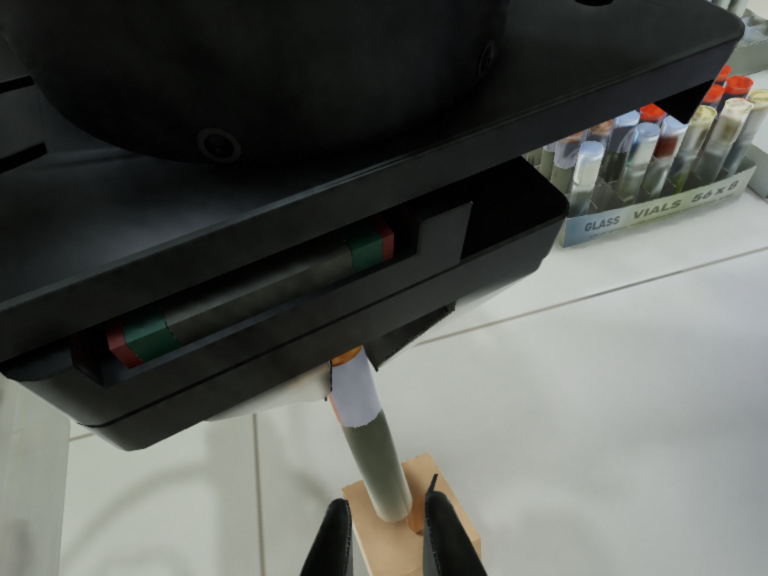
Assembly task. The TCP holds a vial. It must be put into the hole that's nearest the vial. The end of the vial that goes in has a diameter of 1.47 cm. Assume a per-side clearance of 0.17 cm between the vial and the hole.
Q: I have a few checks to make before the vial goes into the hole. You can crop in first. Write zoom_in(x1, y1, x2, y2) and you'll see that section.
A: zoom_in(230, 316, 490, 576)
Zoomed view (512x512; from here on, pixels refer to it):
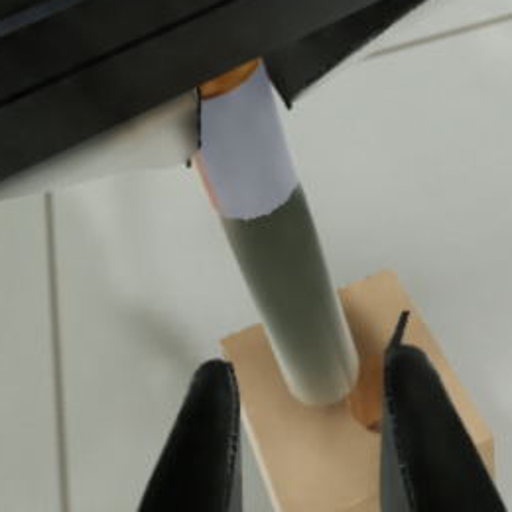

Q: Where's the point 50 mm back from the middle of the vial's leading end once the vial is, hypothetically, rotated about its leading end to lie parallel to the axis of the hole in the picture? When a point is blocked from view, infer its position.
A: (287, 186)

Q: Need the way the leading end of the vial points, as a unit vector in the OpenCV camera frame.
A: [0.22, 0.81, 0.54]

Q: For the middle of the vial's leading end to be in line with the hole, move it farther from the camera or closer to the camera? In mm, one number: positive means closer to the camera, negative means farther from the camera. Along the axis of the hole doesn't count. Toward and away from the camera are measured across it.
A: -3

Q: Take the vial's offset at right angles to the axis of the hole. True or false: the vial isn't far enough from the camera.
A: True

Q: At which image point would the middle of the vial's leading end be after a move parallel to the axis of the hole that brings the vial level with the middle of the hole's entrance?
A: (331, 414)

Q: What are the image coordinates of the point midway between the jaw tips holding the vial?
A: (220, 96)

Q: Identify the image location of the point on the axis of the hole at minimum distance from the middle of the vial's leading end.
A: (383, 349)

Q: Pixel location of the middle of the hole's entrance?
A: (389, 391)

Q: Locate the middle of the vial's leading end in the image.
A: (323, 372)

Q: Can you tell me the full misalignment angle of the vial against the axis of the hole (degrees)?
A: 6°
